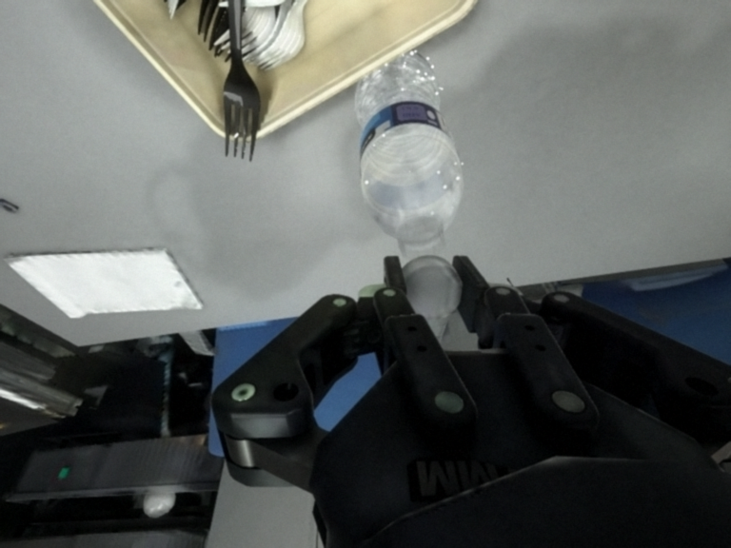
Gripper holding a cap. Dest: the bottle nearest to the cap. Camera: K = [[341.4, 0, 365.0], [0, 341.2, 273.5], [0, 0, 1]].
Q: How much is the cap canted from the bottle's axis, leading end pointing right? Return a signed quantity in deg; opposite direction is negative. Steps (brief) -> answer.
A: Leading end at [426, 282]
10 mm back along its center line: [430, 292]
If it were straight, that would be at [429, 299]
The difference has a component of 2.2 px right
At about 2.2 px/mm, that's 2.2 / 2.2 = 1.0 mm
Its back end leans asin(1.0 / 10) = 6° that way, so its leading end points left
Answer: -6

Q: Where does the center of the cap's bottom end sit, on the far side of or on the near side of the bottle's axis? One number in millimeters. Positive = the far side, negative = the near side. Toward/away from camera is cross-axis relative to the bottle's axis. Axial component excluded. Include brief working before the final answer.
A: Leading end at [426, 282], bottle at [422, 246]
Gap along the axis ≈ 20.2 mm
Pushed straight on, it lands at [421, 252]
Its miss has a component of 5.9 px to the far side
Scale that way ≈ 1.32 px/mm
Offset = 5.9 / 1.32 = 4.5 mm
Answer: +4.5

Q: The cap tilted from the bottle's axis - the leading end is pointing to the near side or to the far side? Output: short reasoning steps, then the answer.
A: Leading end at [426, 282]
10 mm back along its center line: [430, 292]
If it were straight, that would be at [429, 299]
The difference has a component of 5.1 px to the near side
At about 1.26 px/mm, that's 5.1 / 1.26 = 4.0 mm
Its back end leans asin(4.0 / 10) = 24° that way, so its leading end points to the far side
Answer: far side

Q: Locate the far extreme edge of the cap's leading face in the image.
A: [432, 307]

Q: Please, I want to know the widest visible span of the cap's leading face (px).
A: 62 px

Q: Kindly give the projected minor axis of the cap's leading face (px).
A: 53 px

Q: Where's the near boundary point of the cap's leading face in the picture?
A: [420, 255]

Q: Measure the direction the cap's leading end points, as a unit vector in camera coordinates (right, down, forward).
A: [-0.01, -0.42, 0.91]
